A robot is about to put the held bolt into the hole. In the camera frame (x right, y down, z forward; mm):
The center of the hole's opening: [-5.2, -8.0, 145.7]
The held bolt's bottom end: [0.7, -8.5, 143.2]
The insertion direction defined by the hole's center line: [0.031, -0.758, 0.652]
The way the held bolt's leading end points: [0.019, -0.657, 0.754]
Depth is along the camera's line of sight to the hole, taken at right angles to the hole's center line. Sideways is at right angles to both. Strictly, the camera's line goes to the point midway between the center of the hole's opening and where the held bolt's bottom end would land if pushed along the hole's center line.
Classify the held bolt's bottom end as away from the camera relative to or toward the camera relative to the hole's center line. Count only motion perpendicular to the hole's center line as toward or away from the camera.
toward
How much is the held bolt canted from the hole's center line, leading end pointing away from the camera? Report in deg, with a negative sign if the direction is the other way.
8
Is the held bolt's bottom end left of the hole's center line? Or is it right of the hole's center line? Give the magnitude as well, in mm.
right, 5.8 mm
